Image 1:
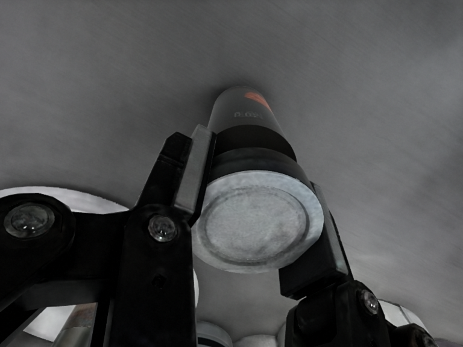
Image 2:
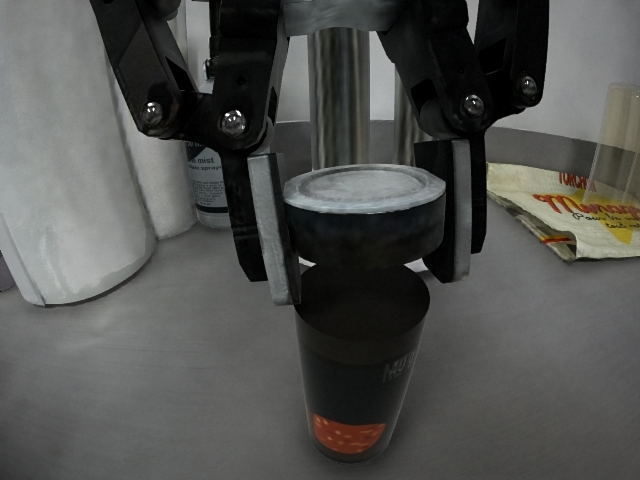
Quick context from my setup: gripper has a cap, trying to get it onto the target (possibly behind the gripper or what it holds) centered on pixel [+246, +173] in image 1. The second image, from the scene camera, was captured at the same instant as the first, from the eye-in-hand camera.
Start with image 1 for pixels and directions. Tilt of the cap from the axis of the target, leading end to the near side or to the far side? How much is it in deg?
near side, 5°

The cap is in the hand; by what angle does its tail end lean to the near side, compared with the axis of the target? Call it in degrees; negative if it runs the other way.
-5
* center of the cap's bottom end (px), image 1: (249, 201)
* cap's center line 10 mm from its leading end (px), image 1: (251, 223)
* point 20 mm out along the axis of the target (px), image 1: (249, 202)
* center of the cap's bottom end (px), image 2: (364, 229)
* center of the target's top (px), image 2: (361, 290)
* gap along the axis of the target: 19.6 mm
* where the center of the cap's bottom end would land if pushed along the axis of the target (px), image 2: (361, 290)
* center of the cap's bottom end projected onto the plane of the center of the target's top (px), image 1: (246, 173)
